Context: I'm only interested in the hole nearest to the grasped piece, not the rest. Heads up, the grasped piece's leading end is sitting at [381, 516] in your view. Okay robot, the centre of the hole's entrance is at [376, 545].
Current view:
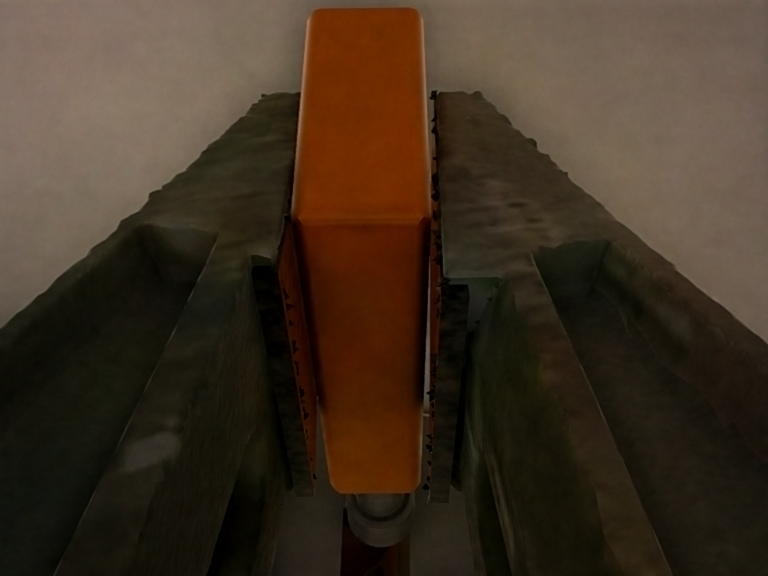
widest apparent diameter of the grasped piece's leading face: 66 px
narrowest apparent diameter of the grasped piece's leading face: 63 px
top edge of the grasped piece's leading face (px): [381, 486]
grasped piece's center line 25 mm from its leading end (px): [376, 417]
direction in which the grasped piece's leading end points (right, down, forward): [0.01, 0.60, 0.80]
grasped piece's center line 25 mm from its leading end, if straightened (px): [443, 414]
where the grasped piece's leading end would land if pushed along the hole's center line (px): [356, 556]
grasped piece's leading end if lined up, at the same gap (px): [401, 505]
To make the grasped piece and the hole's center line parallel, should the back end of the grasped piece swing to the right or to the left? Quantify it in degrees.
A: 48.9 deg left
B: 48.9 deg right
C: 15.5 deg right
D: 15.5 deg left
C
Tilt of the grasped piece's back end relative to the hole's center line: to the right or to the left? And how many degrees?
15.5 deg left
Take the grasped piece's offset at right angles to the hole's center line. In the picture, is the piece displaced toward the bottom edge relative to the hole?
Yes
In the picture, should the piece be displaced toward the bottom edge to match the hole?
No
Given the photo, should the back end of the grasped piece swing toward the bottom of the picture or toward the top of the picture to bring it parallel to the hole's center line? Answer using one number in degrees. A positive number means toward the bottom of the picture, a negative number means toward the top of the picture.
-1.8
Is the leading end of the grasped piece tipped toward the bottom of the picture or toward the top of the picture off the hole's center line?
up
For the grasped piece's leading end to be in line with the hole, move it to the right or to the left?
right
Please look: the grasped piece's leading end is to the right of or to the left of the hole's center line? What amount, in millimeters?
3 mm left
